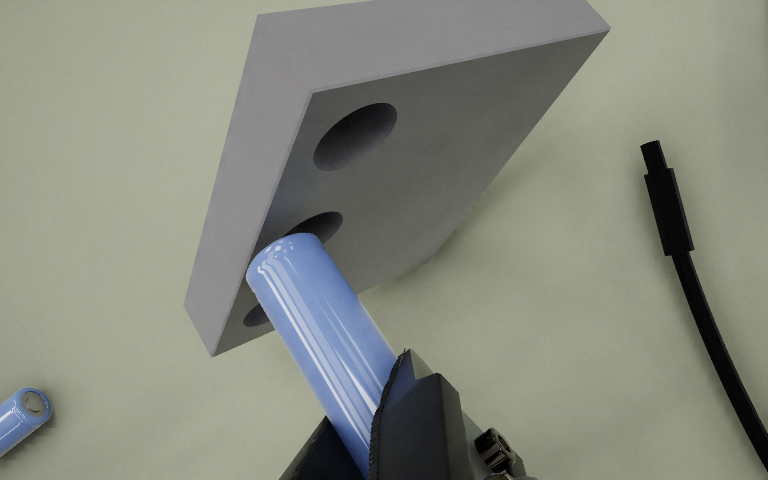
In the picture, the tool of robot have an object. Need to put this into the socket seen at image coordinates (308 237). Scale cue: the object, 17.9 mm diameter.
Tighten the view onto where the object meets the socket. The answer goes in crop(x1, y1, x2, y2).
crop(70, 110, 440, 480)
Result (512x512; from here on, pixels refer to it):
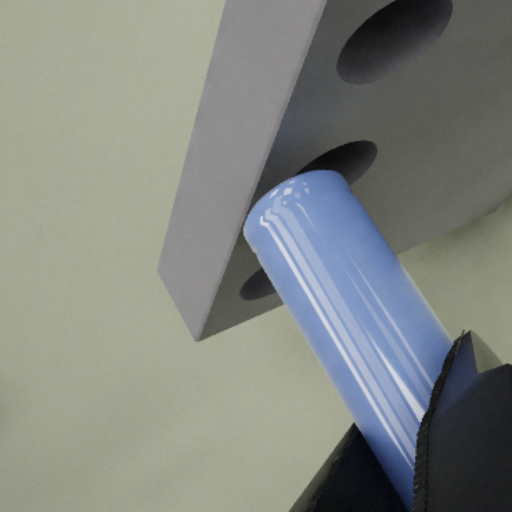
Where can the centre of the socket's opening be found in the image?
[329, 176]
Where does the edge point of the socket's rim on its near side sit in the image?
[318, 156]
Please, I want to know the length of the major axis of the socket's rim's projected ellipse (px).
112 px
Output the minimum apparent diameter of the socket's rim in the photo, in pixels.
42 px
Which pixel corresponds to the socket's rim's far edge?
[338, 193]
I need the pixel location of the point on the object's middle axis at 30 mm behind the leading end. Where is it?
[392, 361]
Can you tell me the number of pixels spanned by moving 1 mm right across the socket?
5.8
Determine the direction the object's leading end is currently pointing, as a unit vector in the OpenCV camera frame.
[-0.54, -0.76, 0.37]
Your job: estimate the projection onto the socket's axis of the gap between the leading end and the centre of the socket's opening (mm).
5.8 mm
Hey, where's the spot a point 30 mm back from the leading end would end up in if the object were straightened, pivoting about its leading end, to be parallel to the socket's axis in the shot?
[391, 365]
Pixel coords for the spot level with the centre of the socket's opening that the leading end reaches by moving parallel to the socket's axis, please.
[274, 174]
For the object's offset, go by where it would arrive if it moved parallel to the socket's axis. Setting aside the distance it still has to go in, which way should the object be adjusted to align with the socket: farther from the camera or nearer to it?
Farther
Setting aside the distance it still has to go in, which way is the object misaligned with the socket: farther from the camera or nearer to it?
Nearer
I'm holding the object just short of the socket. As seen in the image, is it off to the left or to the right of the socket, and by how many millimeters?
To the left, 7.5 mm
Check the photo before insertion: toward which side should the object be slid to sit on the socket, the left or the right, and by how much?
The right, 7.5 mm
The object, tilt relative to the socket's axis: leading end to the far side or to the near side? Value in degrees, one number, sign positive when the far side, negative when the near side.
4
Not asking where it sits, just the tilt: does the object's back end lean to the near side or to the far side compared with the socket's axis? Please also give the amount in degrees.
near side, 4 degrees
